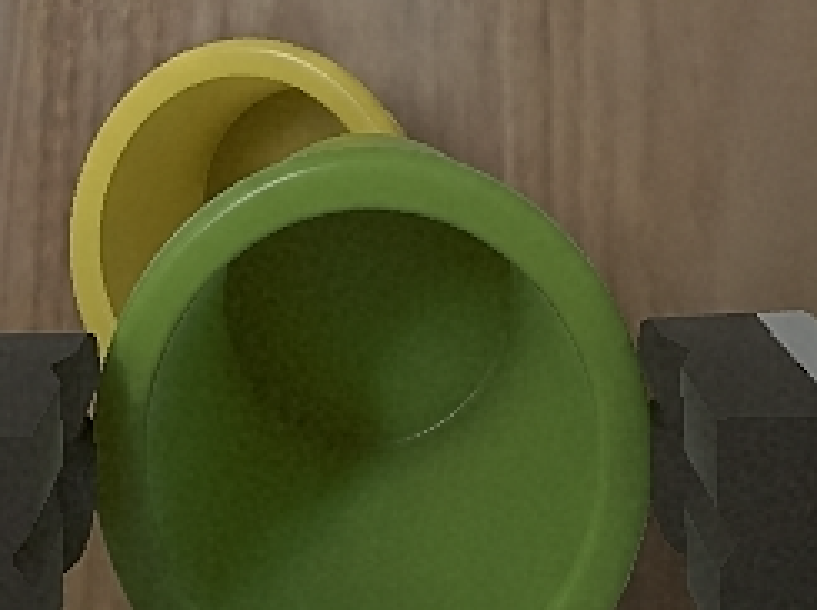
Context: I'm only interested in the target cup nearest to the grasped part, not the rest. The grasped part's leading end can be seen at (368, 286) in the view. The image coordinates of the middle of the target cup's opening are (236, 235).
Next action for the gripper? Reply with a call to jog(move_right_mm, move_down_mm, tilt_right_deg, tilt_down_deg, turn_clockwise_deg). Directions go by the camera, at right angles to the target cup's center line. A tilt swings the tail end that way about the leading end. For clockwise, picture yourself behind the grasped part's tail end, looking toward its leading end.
jog(-21.2, -4.4, -14, -9, 0)
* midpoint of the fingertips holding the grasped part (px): (370, 391)
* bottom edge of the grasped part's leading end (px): (369, 448)
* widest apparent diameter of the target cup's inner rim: 337 px
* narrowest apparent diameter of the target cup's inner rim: 287 px
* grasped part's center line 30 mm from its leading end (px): (370, 411)
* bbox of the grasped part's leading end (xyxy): [219, 131, 519, 448]
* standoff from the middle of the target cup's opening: 6 mm
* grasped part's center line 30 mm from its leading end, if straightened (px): (295, 356)
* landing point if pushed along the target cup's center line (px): (379, 277)
